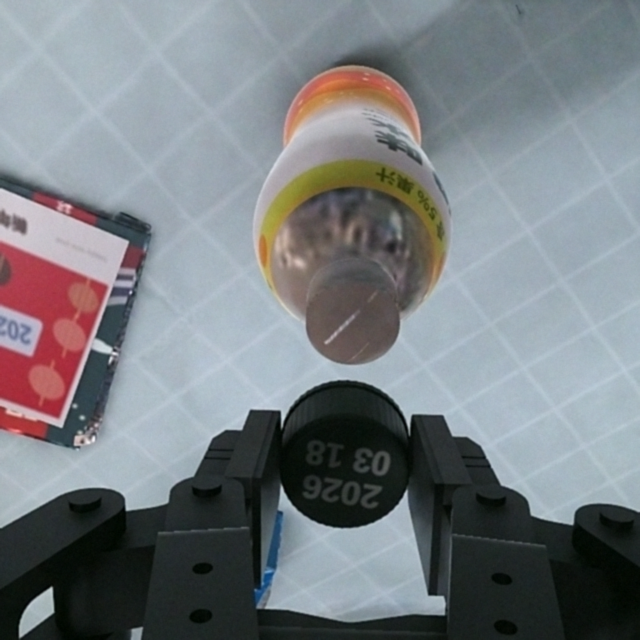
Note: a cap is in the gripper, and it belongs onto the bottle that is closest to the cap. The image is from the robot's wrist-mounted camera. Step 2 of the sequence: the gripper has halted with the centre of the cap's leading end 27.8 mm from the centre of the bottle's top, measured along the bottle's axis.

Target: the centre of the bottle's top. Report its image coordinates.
(352, 325)
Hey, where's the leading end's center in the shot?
(344, 437)
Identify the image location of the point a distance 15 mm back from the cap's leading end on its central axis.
(344, 471)
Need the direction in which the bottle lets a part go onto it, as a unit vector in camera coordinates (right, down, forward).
[0.03, -0.50, 0.87]
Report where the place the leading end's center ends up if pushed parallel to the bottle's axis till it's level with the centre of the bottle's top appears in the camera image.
(345, 372)
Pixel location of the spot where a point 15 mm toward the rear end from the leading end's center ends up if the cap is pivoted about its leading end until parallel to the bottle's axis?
(344, 481)
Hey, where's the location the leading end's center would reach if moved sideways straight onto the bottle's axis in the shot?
(353, 386)
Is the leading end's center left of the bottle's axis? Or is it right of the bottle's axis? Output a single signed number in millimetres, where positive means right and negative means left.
-2
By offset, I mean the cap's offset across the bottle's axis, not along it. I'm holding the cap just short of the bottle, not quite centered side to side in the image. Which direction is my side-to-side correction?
Rightward.
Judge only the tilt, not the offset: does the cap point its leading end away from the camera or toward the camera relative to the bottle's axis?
Away
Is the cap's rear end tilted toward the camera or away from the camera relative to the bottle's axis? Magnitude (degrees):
Toward, 11°
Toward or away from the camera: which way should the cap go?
Toward the camera
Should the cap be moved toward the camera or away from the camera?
toward the camera
